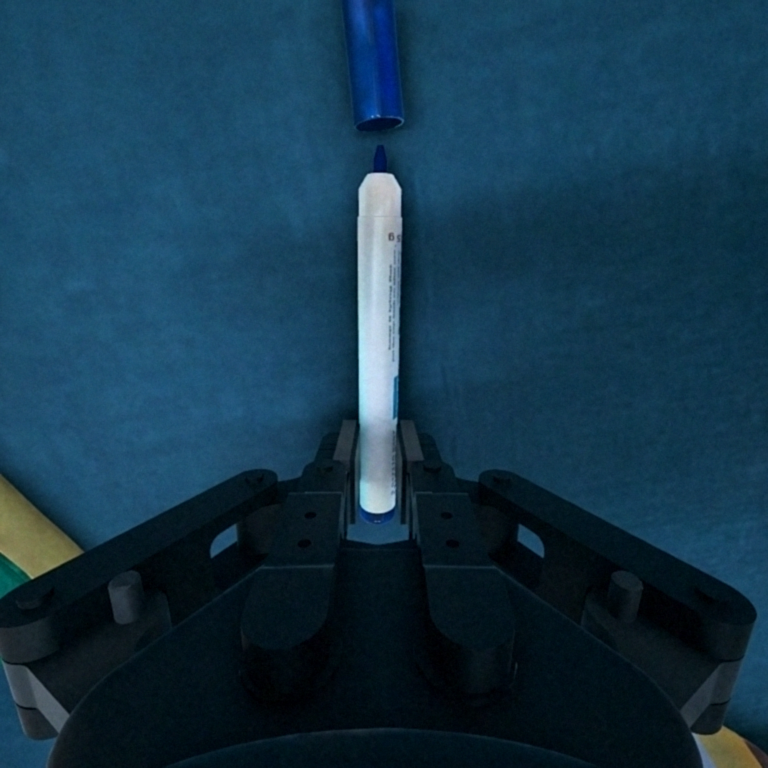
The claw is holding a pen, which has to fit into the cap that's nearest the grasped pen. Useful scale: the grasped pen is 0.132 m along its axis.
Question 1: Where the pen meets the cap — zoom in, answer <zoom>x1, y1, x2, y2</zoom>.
<zoom>300, 60, 470, 230</zoom>
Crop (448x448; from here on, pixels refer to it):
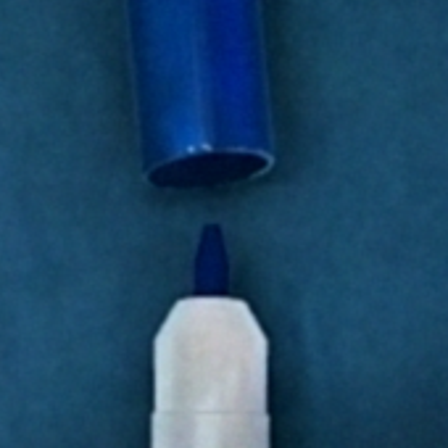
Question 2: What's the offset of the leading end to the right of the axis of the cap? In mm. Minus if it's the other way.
-0.2
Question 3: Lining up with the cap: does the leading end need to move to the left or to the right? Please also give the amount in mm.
0.2 mm right
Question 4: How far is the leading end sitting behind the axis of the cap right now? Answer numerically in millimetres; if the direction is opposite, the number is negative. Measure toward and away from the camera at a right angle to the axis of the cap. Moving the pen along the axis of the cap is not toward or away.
-0.1
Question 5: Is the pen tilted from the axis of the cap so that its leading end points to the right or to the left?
Right
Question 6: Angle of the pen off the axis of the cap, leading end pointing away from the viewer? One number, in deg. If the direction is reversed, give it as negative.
0.3
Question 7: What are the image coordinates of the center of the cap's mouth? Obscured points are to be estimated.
[208, 170]
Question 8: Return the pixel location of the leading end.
[211, 225]
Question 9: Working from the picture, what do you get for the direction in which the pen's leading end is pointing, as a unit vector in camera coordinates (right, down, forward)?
[0.01, -0.95, -0.32]
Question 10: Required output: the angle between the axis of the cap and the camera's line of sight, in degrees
76.5
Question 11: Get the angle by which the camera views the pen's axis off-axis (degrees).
78.3
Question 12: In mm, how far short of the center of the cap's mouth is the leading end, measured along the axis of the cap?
5.5 mm
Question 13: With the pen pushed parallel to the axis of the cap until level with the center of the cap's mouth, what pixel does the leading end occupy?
[206, 170]
